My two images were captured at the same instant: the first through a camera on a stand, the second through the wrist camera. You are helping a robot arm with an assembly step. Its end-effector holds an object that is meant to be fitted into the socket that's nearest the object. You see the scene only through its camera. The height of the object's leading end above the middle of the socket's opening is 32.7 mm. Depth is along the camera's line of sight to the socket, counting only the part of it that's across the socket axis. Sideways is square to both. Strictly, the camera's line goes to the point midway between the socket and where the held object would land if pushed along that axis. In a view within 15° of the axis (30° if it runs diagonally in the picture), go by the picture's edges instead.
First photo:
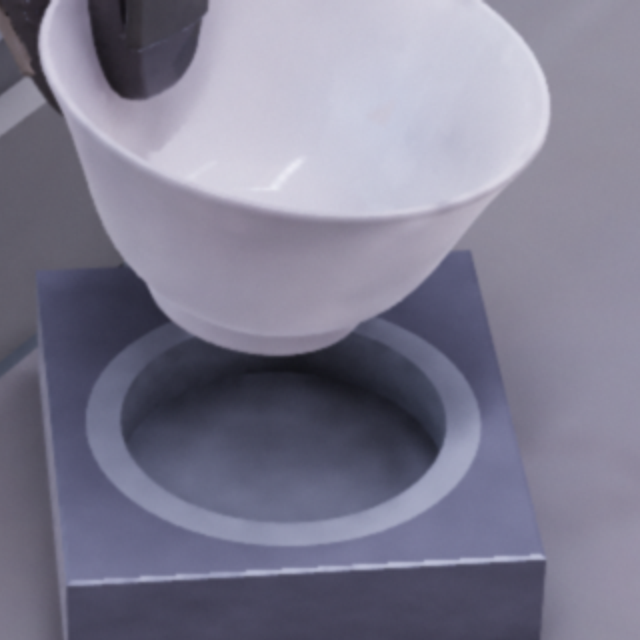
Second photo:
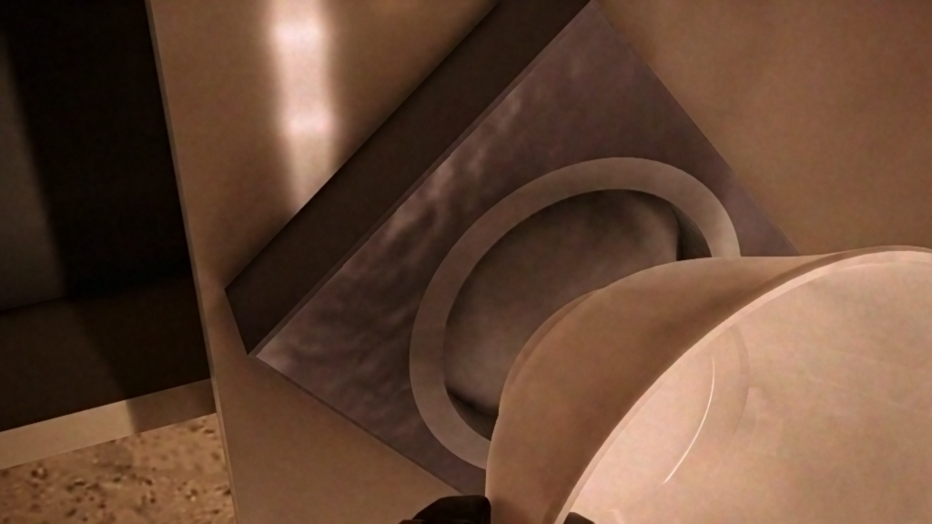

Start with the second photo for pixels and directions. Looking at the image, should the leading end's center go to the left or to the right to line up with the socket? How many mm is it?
Right, 7.5 mm

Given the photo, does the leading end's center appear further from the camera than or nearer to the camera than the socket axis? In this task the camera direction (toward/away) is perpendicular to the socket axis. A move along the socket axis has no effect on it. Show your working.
The second photo: leading end at [598, 390], socket at [583, 328]
The first photo: leading end at [256, 288], socket at [283, 418]
Let g be the gap along the axis, d the offset away from the second photo's camera, and s the offset to the right in the second photo
s ≈ -7.5 mm
In the second photo it looks 13.6 mm out along the axis: 0.68 g + 0.73 d + 0.01 s = 13.6
In the first photo it looks 32.9 mm out along the axis: 0.79 g - 0.62 d + 0.01 s = 32.9
Solving: g = 32.6 mm, d = -11.6 mm
So: Nearer

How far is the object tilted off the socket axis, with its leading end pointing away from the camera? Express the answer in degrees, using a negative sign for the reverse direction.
0

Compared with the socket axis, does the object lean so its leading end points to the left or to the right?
Left

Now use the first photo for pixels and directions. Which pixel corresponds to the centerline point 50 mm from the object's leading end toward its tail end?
[286, 125]

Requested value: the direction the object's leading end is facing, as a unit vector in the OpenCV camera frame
[-0.16, 0.79, 0.59]

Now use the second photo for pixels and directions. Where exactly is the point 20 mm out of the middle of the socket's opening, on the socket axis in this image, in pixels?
[618, 367]

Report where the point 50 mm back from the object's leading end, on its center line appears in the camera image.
[736, 505]

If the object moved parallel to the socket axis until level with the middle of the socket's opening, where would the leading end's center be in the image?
[541, 321]

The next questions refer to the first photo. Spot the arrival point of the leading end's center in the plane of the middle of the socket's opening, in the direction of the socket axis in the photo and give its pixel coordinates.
[254, 390]

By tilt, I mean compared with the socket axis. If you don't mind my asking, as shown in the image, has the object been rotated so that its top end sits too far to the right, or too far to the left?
Its top end sits 8° too far to the right.
